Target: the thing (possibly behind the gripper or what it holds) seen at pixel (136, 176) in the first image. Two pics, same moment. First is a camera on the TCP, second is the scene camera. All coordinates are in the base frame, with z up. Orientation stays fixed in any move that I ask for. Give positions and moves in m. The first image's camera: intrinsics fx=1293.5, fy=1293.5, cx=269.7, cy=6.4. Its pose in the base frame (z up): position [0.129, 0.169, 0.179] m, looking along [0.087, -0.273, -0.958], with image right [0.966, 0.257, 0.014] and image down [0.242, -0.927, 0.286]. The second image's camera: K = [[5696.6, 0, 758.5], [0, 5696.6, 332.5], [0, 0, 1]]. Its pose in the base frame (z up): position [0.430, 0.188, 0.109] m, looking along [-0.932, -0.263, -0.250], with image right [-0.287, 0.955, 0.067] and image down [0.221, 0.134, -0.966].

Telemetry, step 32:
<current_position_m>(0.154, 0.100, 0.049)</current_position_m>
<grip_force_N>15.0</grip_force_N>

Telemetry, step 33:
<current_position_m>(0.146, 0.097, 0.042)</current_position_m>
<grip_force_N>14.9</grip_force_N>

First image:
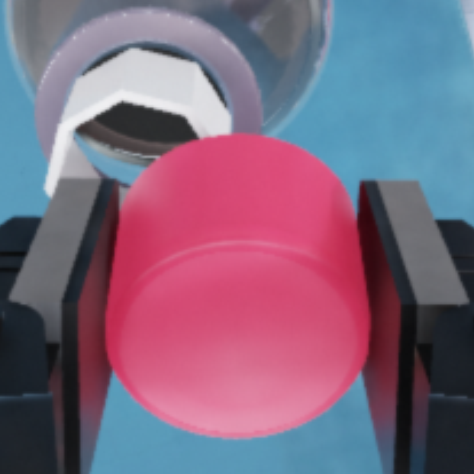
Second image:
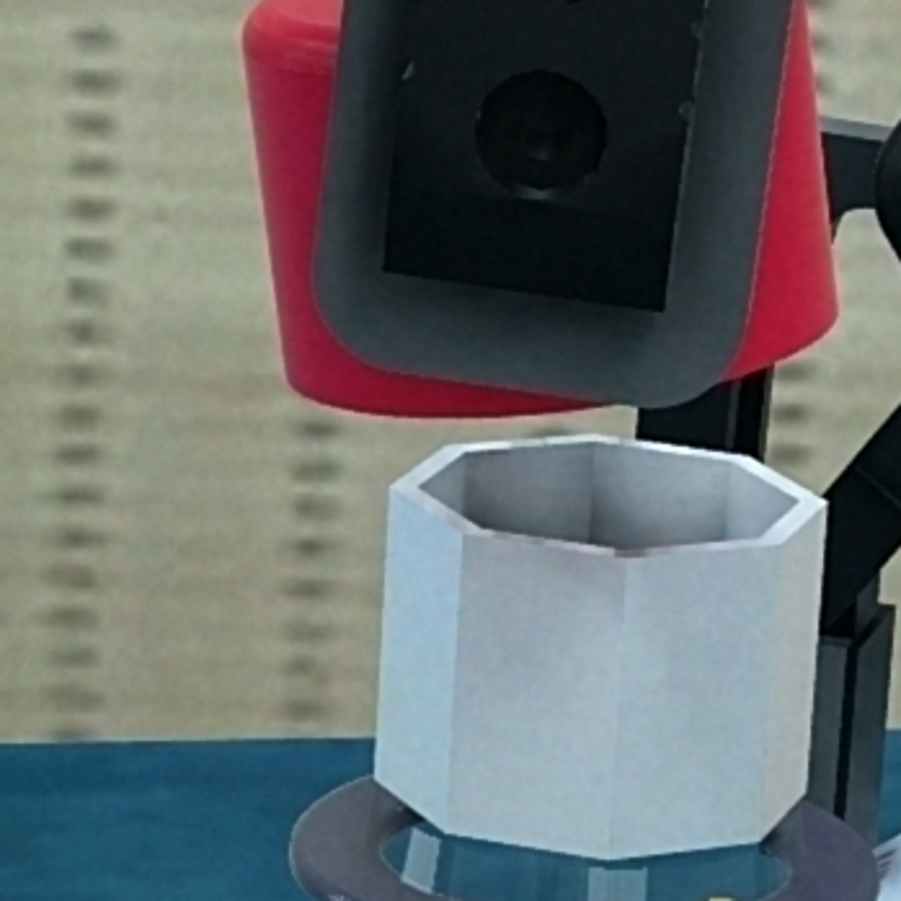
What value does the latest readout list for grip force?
14.9 N
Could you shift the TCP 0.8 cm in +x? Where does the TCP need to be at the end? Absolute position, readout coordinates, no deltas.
(0.154, 0.097, 0.042)
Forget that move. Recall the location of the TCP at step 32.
(0.154, 0.100, 0.049)
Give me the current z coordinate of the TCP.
0.042 m
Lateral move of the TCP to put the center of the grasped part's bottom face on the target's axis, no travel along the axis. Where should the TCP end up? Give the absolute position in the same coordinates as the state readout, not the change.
(0.132, 0.096, 0.042)
